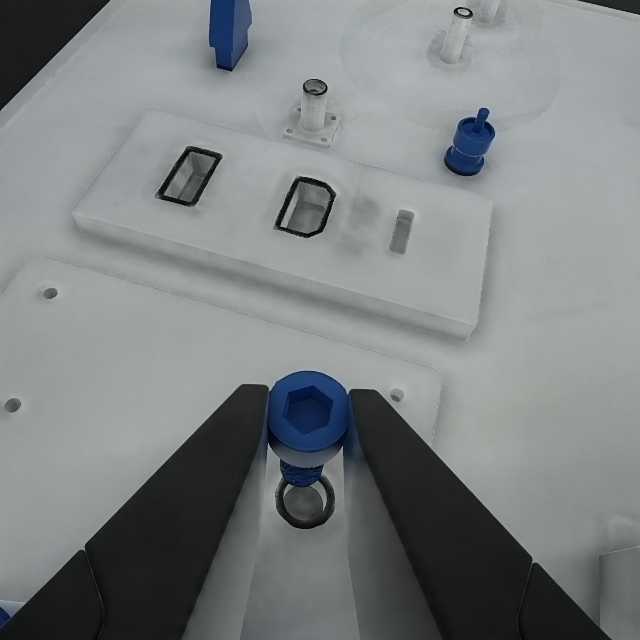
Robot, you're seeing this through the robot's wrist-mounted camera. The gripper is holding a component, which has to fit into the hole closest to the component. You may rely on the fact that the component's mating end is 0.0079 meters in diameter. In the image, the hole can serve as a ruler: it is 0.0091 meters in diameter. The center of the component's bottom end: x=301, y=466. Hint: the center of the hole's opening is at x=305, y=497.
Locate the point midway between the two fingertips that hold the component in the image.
x=301, y=415

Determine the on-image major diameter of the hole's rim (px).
45

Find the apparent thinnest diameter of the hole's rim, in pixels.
43

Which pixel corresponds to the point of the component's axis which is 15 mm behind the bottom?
x=304, y=439

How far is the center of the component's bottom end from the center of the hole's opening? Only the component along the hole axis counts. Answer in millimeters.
Hard to tell when looking along the axis: probably 11 to 23 mm. A side view would settle it.

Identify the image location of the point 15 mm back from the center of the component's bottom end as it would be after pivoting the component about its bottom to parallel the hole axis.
x=306, y=441

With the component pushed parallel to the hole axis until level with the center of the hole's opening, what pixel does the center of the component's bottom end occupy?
x=297, y=486

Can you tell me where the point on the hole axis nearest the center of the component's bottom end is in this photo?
x=310, y=478

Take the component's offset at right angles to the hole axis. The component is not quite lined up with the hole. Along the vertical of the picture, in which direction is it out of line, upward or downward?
Upward

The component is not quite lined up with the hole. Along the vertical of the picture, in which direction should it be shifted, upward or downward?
Downward

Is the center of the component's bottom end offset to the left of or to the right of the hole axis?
Left

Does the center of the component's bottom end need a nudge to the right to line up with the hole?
Yes

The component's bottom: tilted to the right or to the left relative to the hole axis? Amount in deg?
1° right

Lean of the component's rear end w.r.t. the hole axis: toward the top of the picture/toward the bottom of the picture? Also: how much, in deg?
1° up

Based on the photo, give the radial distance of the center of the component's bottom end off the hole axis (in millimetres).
3
